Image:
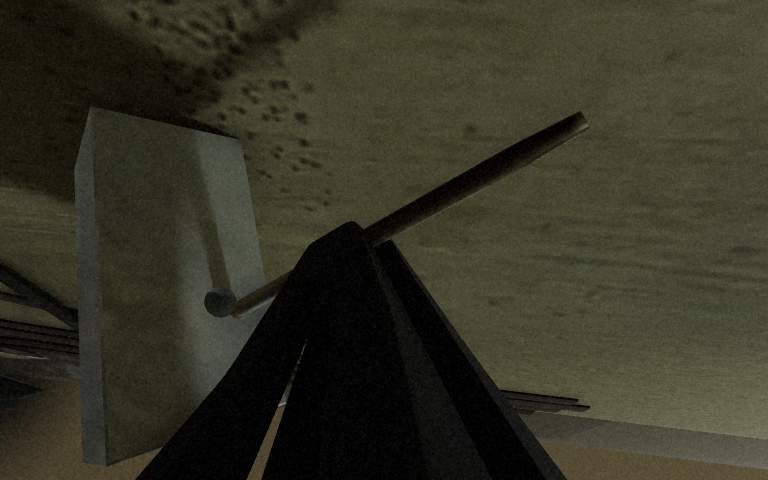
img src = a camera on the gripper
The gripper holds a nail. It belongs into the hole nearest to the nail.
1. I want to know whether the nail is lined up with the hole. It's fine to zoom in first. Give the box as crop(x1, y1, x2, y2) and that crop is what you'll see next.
crop(170, 240, 290, 360)
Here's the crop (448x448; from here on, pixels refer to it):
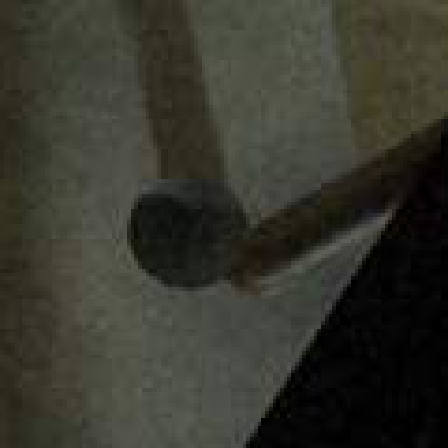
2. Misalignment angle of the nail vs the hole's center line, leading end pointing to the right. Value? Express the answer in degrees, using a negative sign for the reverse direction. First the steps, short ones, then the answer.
Leading end at x=243, y=266
10 mm back along its center line: x=329, y=219
If it were straight, that would be at x=301, y=232
The difference has a component of 26.1 px to the right
At about 13.62 px/mm, that's 26.1 / 13.62 = 1.9 mm
Its tail end leans asin(1.9 / 10) = 11° that way, so its leading end points to the left
Answer: -11
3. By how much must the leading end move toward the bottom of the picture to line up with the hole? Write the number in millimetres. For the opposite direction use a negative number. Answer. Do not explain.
-2.8
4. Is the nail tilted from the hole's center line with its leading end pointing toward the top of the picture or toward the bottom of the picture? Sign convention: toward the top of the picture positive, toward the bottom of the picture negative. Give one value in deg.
-9
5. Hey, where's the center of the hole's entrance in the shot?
x=190, y=231
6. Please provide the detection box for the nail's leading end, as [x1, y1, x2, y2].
[211, 233, 274, 300]
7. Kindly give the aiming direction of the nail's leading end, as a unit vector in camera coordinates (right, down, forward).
[-0.80, 0.43, 0.43]
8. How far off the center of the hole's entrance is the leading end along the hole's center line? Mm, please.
3.1 mm
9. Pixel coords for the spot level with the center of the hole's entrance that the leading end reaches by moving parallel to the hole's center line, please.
x=227, y=276
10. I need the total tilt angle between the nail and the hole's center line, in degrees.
14°
